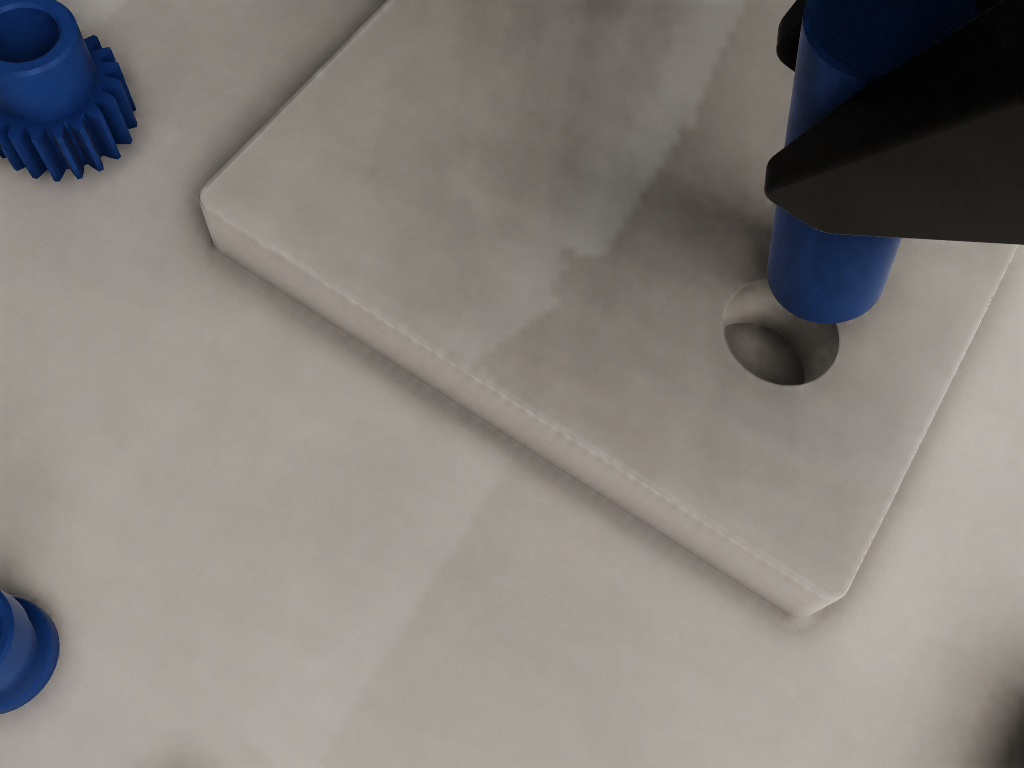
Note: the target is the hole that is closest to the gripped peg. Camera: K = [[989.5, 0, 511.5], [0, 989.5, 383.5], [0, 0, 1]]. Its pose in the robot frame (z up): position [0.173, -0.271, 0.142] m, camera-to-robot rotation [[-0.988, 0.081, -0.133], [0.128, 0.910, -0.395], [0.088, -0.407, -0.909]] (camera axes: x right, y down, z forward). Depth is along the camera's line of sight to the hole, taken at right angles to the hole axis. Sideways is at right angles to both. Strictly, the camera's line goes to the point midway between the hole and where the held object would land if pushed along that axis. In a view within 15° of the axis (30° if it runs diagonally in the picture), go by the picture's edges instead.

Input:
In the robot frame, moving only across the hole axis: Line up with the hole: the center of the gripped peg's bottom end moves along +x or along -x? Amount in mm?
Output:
+x, 5.5 mm
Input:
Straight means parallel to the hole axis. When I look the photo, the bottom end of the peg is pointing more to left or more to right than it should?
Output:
right
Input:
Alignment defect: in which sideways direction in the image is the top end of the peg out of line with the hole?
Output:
Left
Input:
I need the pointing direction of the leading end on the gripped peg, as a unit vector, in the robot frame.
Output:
[-0.24, 0.04, -0.97]
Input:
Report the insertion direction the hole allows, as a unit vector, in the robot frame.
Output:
[0.00, 0.00, -1.00]
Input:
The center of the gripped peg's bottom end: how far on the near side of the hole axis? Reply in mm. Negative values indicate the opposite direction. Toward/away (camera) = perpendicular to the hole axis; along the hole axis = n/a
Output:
-7.5
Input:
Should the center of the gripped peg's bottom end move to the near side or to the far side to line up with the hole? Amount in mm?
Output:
near side, 7.5 mm
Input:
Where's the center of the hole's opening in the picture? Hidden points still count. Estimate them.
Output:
(781, 330)
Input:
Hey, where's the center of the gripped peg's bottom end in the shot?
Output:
(825, 274)
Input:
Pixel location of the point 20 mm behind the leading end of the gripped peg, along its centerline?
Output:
(845, 191)
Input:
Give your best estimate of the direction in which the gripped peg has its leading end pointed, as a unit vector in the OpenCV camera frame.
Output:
[0.16, 0.41, 0.90]
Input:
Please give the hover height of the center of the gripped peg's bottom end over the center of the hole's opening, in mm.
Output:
6.3 mm
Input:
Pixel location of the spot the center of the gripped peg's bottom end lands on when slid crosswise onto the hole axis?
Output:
(796, 309)
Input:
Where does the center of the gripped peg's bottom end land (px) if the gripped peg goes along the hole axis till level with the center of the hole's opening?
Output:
(809, 296)
